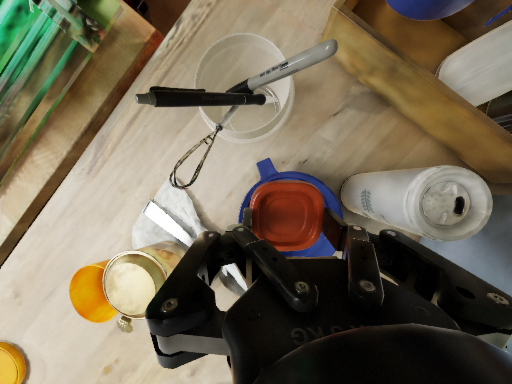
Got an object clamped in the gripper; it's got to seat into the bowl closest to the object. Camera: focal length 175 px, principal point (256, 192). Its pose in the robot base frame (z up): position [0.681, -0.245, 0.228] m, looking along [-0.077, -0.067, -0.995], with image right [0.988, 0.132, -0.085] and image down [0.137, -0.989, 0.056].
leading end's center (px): (285, 215)
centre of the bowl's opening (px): (289, 223)
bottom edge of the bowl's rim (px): (288, 273)
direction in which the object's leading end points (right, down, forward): [-0.02, -0.26, 0.97]
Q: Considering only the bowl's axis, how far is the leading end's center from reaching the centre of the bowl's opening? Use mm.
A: Unclear from nearly end-on: roughly 6 to 26 mm. A side view would help.
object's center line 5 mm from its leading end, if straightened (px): (286, 216)
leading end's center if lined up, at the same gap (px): (290, 226)
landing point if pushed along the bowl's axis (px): (284, 213)
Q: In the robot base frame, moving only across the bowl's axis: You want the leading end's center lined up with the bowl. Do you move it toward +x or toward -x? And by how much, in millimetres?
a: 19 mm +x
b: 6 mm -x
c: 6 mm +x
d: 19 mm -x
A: c
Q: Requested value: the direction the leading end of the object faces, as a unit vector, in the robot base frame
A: [-0.13, 0.19, -0.97]
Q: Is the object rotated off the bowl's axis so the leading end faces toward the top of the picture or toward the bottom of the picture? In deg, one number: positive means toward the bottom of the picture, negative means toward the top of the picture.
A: -12
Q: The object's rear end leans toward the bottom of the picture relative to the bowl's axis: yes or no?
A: yes
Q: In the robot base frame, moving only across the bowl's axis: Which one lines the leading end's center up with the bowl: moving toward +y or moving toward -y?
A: -y
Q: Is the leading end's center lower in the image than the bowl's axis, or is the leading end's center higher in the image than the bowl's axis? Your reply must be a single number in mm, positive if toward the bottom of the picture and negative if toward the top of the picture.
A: -11
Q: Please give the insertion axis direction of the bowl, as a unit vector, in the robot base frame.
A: [0.00, 0.00, -1.00]
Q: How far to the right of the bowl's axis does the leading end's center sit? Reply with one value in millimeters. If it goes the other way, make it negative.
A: -5
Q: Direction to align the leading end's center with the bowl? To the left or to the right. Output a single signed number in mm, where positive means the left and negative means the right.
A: -5
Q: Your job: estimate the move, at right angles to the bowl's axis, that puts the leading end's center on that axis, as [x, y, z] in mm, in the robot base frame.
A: [6.3, -10.0, 0.0]
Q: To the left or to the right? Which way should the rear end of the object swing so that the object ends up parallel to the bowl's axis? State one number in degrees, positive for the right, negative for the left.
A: -6
